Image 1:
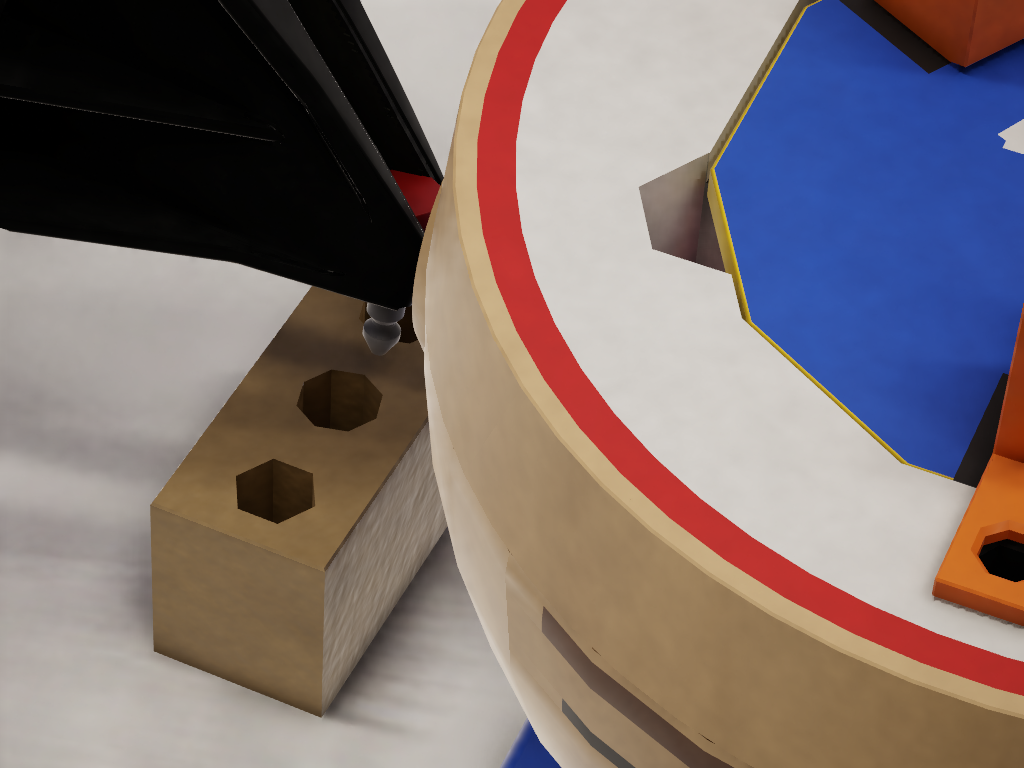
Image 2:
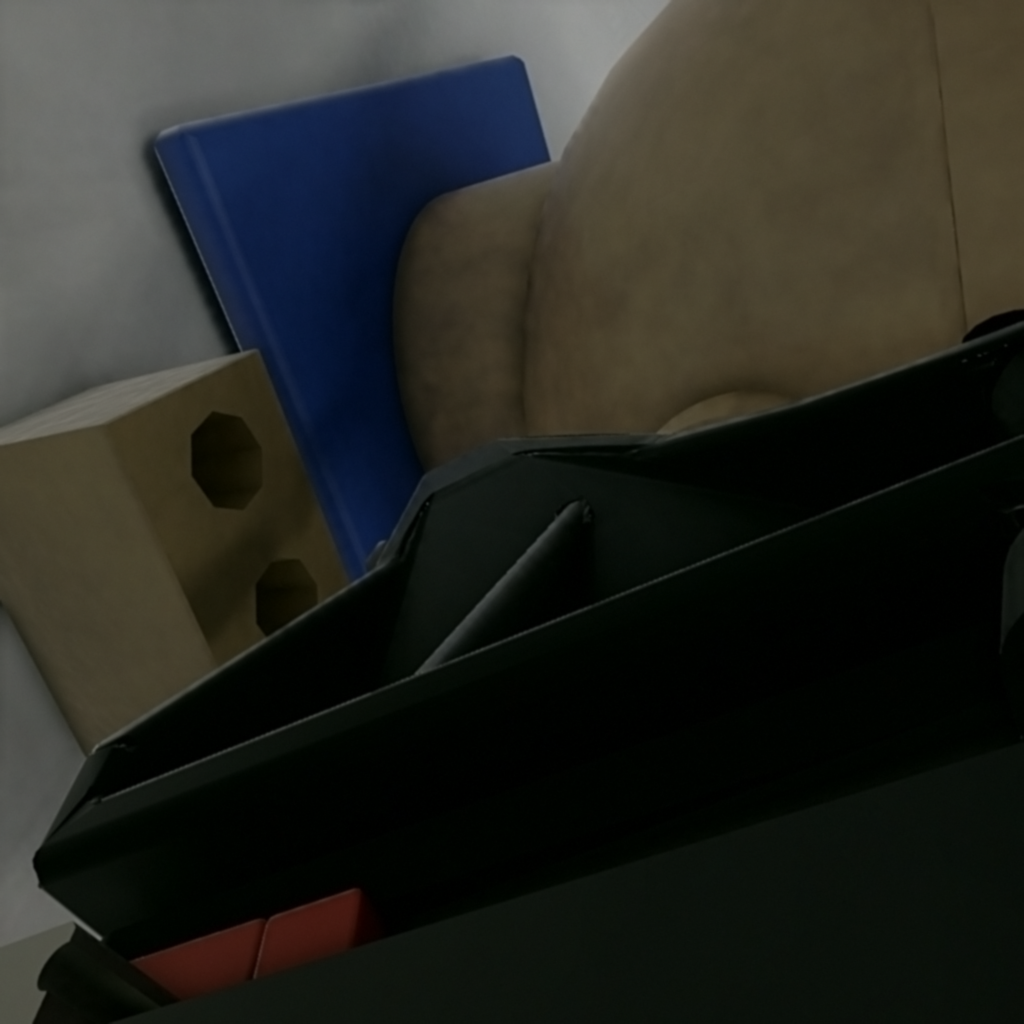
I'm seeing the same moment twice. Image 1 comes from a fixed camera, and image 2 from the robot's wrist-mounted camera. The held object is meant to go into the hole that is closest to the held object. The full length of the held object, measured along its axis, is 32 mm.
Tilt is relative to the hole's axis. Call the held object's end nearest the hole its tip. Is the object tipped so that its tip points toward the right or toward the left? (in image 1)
Its tip points toward the left.
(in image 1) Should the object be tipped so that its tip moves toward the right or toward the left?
Its tip should move toward the right.
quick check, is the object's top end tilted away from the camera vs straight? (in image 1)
yes
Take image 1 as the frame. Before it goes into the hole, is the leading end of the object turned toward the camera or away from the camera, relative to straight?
toward
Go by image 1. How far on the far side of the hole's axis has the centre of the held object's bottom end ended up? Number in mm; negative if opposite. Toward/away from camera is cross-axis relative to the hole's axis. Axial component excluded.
-0.6
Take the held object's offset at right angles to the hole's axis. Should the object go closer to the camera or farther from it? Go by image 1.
Farther
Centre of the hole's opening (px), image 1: (339, 400)
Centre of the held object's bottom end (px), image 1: (378, 352)
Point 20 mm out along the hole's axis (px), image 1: (342, 311)
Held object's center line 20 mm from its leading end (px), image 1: (396, 250)
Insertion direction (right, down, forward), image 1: [-0.05, 0.70, 0.71]
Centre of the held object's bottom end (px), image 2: (369, 567)
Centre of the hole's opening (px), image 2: (288, 603)
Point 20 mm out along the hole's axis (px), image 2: (401, 595)
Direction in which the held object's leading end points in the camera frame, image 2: [-0.83, 0.27, 0.48]
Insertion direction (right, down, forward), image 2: [-0.88, 0.10, 0.47]
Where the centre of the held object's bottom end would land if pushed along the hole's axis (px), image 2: (305, 573)
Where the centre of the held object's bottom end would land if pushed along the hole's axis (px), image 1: (376, 404)
